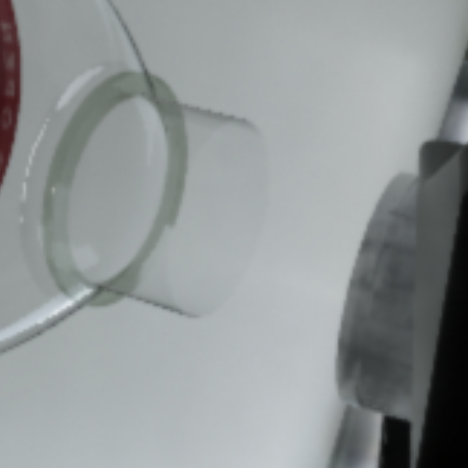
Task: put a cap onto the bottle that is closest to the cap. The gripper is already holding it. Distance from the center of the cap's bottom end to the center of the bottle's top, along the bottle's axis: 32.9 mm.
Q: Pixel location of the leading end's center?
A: (377, 288)

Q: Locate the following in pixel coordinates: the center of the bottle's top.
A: (126, 192)

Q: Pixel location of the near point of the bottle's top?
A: (59, 172)

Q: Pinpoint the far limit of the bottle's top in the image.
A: (181, 209)

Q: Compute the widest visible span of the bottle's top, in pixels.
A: 241 px

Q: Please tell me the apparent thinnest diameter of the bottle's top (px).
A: 126 px

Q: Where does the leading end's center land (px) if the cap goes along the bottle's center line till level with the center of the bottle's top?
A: (143, 220)

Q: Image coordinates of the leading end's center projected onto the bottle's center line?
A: (369, 261)

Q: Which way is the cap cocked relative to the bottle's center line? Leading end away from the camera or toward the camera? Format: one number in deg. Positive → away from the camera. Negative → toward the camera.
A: -5

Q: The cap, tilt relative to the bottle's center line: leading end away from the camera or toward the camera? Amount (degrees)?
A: Toward, 5 degrees

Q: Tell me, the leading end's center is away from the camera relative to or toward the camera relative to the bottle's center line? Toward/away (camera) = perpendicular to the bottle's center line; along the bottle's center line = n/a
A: Away

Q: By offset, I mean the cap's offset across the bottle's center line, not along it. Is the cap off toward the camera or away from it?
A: away

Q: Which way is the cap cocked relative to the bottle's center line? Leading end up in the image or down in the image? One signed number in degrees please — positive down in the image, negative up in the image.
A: 2

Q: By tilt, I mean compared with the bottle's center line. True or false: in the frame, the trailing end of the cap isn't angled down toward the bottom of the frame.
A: True

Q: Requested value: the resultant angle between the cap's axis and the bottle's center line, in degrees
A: 5 degrees
